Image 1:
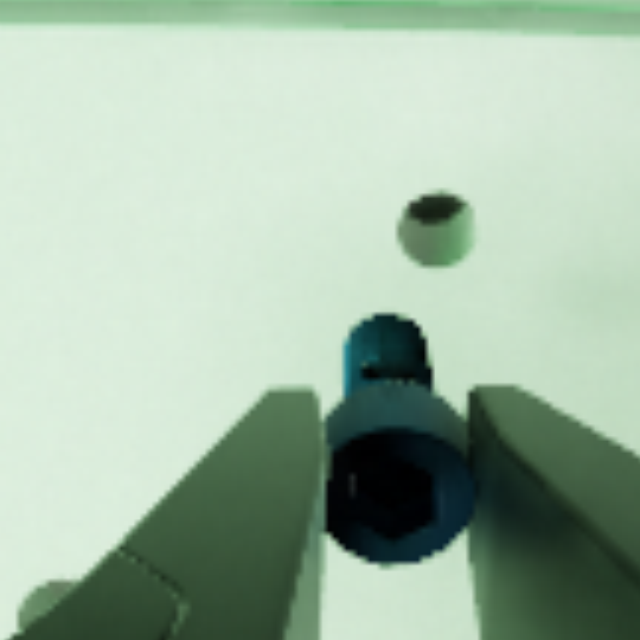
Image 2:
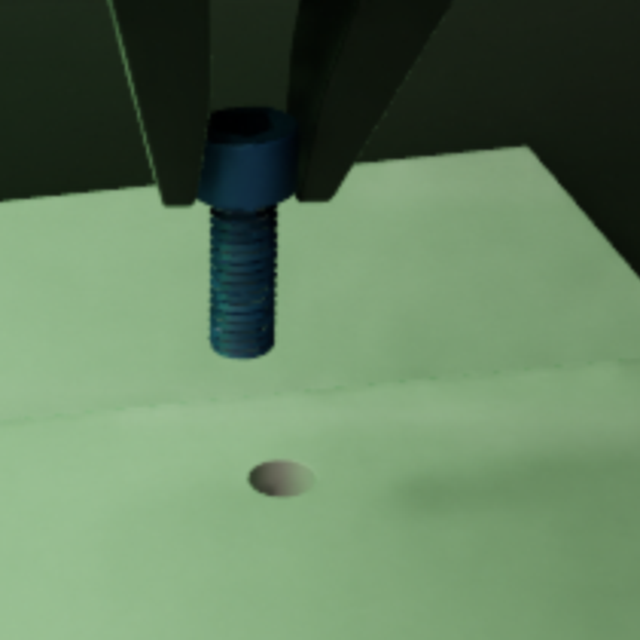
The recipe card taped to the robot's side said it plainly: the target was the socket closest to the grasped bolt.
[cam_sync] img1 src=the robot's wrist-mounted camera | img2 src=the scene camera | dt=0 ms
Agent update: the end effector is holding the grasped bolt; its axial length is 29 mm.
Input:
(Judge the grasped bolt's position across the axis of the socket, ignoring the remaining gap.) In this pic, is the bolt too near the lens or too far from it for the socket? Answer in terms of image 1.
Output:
Too far

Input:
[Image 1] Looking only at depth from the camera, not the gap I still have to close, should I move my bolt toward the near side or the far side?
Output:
Toward the near side.

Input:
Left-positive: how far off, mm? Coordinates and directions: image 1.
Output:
6.5 mm

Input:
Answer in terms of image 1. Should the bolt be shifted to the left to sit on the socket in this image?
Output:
No

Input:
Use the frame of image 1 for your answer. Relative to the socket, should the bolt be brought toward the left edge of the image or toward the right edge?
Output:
It should be brought toward the right edge.
